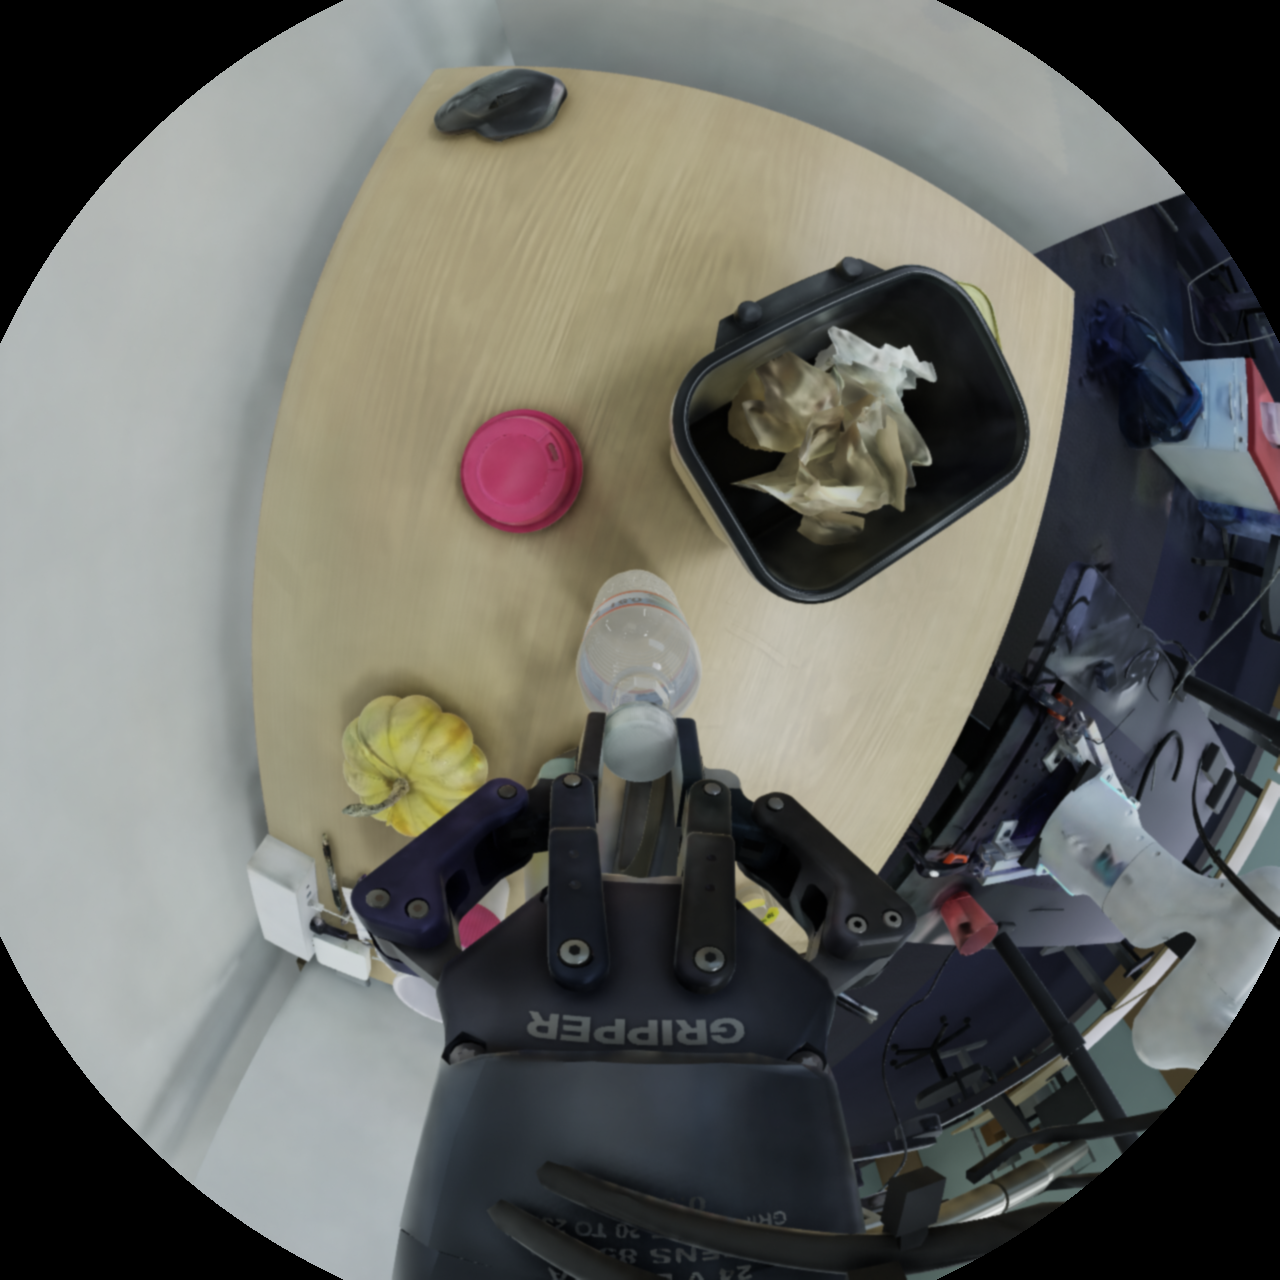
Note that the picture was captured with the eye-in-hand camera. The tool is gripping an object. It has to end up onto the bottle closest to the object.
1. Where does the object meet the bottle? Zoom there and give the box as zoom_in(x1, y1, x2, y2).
zoom_in(580, 660, 710, 790)
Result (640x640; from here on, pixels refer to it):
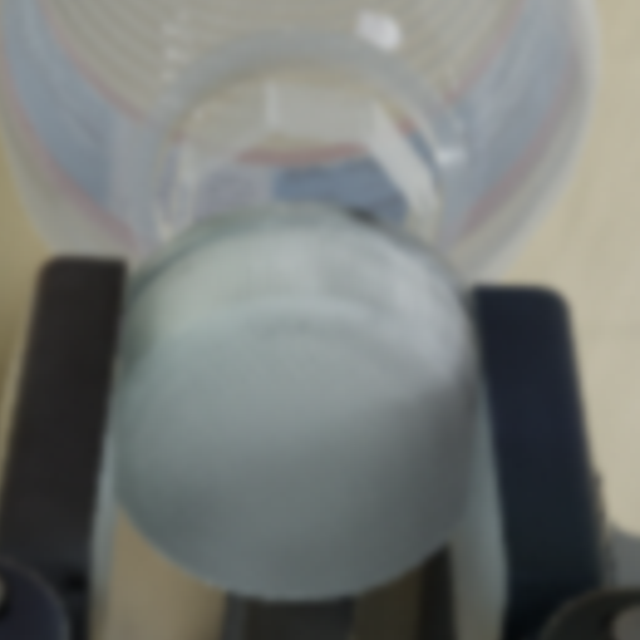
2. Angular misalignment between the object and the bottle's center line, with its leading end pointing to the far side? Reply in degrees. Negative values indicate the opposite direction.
-7
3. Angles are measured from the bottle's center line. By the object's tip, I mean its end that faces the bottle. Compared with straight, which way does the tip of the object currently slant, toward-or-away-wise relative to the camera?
Toward the camera
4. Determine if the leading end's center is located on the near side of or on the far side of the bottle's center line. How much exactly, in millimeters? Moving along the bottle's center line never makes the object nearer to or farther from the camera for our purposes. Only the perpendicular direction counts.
1 mm to the near side
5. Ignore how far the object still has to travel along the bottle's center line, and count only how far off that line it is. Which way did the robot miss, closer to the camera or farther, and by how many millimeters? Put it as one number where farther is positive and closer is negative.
-1 mm
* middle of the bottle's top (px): x=301, y=242
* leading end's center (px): x=296, y=362
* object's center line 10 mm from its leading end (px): x=296, y=441
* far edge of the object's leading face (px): x=304, y=512
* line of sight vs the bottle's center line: 25°
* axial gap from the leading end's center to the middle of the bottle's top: 25 mm
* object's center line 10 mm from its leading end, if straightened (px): x=299, y=427
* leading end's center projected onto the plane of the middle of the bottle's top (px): x=289, y=228
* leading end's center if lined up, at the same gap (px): x=309, y=378
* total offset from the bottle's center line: 2 mm
